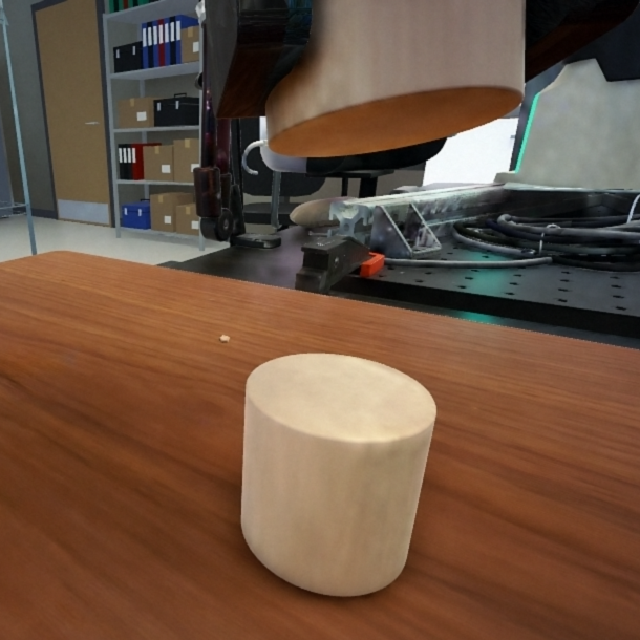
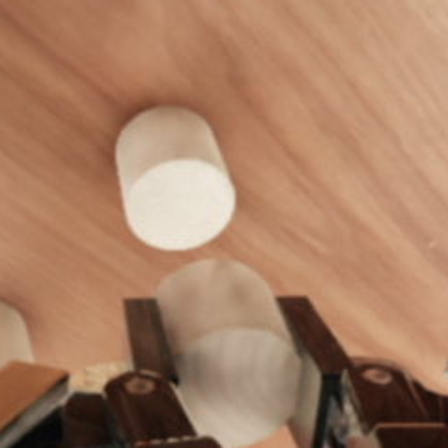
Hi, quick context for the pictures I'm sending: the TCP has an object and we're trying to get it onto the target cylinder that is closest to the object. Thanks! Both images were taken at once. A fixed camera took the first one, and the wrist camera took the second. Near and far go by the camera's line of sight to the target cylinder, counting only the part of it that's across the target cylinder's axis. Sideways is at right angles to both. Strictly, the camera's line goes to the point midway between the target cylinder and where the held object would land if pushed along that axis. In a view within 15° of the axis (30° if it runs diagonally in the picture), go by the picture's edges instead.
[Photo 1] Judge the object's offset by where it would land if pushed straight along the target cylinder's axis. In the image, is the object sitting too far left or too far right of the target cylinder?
Right
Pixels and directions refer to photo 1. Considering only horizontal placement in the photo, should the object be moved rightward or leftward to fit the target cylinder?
It should be moved leftward.
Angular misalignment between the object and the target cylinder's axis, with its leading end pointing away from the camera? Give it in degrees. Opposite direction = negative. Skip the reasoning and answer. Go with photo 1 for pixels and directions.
-11
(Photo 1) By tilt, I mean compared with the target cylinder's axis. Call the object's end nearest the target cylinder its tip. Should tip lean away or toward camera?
away
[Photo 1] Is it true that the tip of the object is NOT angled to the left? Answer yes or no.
yes
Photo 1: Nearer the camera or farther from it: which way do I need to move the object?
Farther from it.
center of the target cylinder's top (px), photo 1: (336, 388)
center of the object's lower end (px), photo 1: (383, 130)
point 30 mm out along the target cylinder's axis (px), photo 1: (358, 196)
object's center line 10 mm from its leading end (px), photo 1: (381, 45)
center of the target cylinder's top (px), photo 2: (181, 207)
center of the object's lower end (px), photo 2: (210, 315)
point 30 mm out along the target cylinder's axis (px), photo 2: (201, 282)
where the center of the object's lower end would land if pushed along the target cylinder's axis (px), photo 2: (183, 216)
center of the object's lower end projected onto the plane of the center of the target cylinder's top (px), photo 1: (349, 396)
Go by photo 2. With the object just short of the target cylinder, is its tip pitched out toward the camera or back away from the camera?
Back away from the camera
